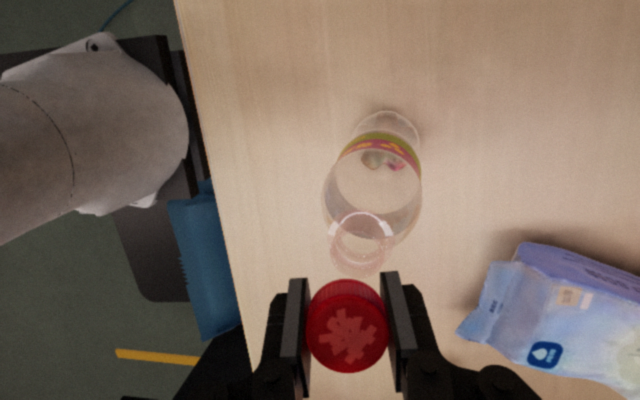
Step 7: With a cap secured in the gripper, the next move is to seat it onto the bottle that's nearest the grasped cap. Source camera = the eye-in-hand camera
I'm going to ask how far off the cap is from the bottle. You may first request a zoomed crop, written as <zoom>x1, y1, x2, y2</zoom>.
<zoom>250, 160, 440, 350</zoom>
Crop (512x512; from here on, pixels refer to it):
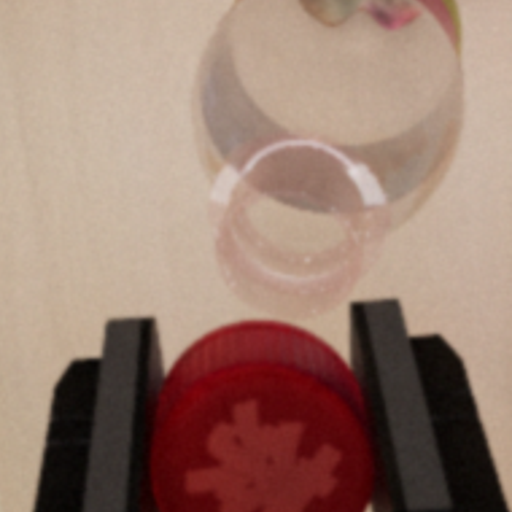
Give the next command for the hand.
Swing the cap's rear end 6 degrees to the left and 15 degrees further from the camera, pivoting on its leading end. Shift the cap 1.8 mm to the left and 6.9 mm nearer to the camera. Then slide it straight on.
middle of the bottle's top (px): (287, 256)
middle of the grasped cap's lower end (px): (260, 419)
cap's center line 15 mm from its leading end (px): (262, 468)
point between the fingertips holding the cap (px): (258, 386)
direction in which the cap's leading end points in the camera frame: [0.05, -0.13, 0.99]
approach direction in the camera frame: [0.20, -0.35, 0.91]
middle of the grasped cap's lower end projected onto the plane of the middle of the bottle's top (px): (289, 293)
